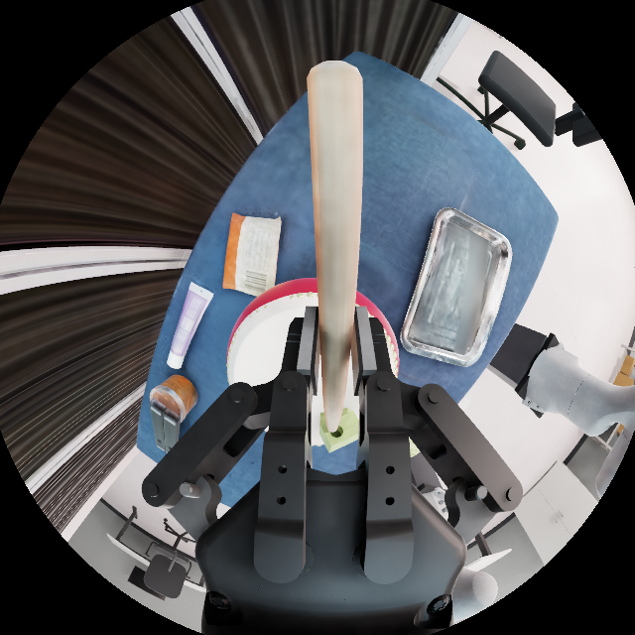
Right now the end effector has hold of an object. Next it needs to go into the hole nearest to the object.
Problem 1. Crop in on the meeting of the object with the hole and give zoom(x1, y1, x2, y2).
zoom(270, 370, 370, 470)
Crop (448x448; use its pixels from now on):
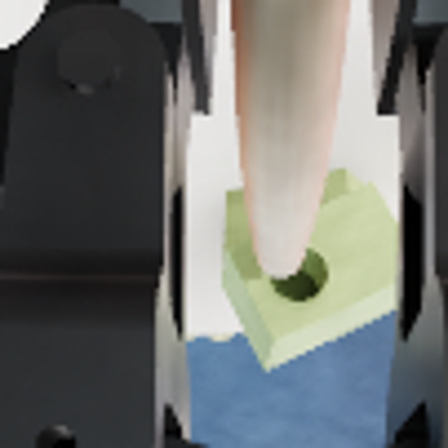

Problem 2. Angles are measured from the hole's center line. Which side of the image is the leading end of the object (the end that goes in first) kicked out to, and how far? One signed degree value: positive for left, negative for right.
-4°

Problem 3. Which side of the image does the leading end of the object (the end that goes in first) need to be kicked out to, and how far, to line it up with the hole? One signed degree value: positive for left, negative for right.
4°

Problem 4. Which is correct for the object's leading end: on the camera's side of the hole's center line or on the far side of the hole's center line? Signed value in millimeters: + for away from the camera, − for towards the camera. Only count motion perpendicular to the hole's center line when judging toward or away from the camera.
1
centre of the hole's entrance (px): x=298, y=273
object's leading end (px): x=279, y=259
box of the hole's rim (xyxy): [268, 246, 327, 301]
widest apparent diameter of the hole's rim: 60 px
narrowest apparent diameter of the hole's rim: 55 px
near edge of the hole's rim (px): x=290, y=300
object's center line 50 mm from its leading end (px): x=284, y=159
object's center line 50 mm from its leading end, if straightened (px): x=300, y=172
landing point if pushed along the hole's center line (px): x=278, y=263
